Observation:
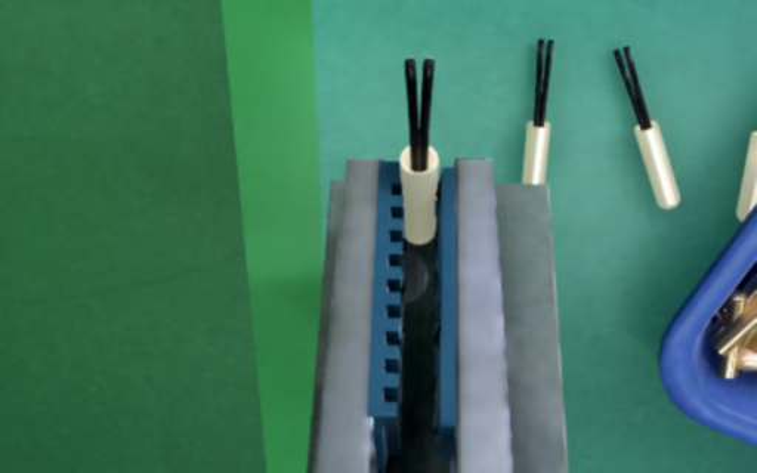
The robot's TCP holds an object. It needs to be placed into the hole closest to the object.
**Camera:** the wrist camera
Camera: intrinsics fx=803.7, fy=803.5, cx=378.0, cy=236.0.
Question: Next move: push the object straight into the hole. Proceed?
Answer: No. Move the object 4 mm left and 2 mm toward the camera. Then push it straight in.
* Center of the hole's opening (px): [398, 276]
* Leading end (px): [418, 233]
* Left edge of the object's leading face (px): [402, 233]
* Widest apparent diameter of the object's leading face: 33 px
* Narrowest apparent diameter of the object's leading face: 28 px
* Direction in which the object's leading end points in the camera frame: [0.04, 0.49, 0.87]

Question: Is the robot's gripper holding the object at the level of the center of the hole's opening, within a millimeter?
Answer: No
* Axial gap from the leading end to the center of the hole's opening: 13 mm
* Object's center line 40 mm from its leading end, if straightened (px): [422, 85]
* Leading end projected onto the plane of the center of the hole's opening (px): [418, 266]
